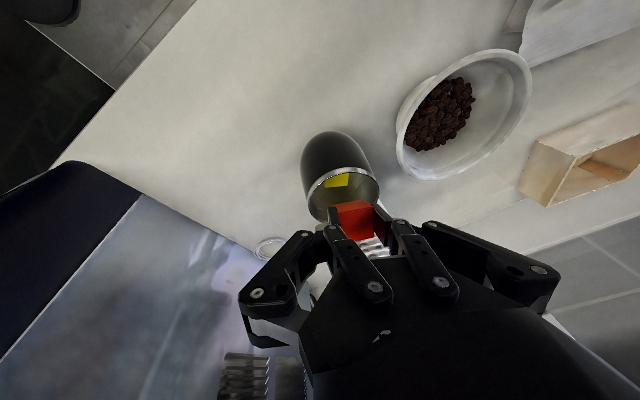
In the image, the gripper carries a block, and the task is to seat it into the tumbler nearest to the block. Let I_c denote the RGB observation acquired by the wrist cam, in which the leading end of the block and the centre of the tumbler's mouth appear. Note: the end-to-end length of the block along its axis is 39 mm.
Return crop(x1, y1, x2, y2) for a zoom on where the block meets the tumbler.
crop(270, 140, 400, 270)
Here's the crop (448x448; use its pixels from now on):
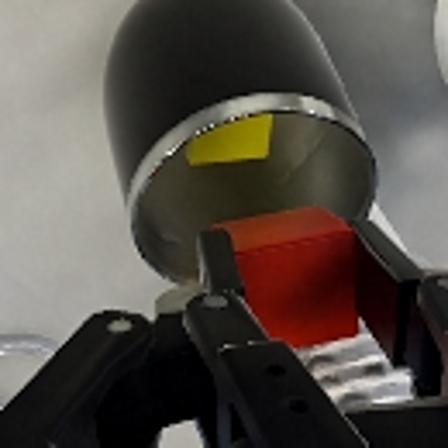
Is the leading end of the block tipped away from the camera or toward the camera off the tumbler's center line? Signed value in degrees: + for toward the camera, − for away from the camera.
-28
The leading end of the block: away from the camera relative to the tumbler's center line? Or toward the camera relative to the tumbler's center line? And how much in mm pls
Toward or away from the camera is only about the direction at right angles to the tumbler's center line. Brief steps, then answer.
Leading end at (266, 258), tumbler at (255, 212)
Gap along the axis ≈ 11.6 mm
Pushed straight in, it lands at (257, 232)
Its miss has a component of 19.1 px away from the camera
Scale that way ≈ 2.15 px/mm
Offset = 19.1 / 2.15 = 8.9 mm
=> Away, 8.9 mm
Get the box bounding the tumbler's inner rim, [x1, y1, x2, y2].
[136, 112, 373, 290]
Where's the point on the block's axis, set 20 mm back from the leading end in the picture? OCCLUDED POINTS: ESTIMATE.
(279, 281)
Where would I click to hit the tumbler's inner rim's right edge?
(372, 172)
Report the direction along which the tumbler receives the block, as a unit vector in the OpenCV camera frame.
[-0.14, -0.67, 0.73]
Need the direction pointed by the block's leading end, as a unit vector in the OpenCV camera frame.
[-0.04, -0.25, 0.97]
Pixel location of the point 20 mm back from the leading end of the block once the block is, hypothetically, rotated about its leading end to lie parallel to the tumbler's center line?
(284, 308)
